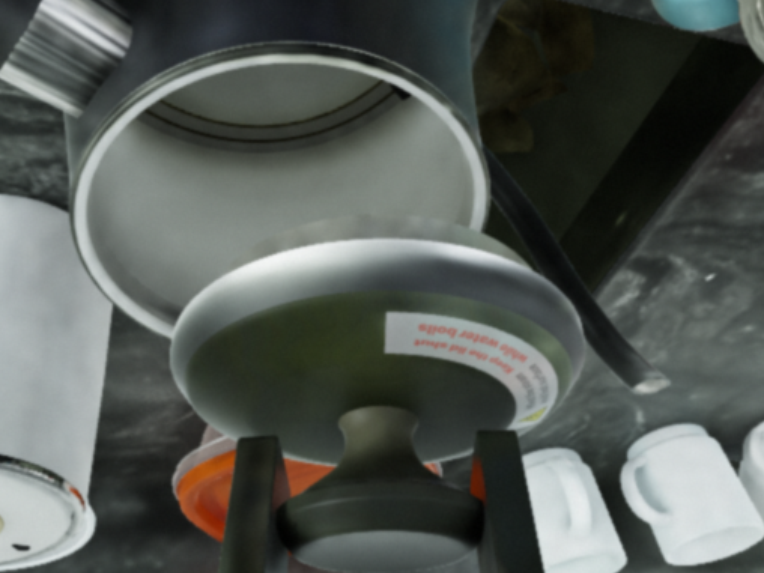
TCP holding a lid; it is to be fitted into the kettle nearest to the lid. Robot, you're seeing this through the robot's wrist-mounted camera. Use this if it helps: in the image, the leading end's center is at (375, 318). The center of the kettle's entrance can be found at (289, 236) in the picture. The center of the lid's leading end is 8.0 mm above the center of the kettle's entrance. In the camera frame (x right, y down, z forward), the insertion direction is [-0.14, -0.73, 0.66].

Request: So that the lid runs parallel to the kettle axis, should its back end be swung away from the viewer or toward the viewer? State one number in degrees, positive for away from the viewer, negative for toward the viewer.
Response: -7

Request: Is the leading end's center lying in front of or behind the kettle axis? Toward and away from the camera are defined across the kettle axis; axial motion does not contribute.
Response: Behind

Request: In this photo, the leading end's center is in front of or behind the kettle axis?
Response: Behind

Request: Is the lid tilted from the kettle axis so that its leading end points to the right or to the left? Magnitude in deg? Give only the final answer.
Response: Right, 8°

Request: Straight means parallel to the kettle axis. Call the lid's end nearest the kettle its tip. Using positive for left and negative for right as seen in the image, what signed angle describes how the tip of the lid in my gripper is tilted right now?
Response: -8°
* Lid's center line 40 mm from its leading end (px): (381, 509)
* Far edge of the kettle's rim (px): (314, 349)
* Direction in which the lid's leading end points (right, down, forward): [-0.01, -0.82, 0.57]
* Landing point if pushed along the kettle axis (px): (369, 290)
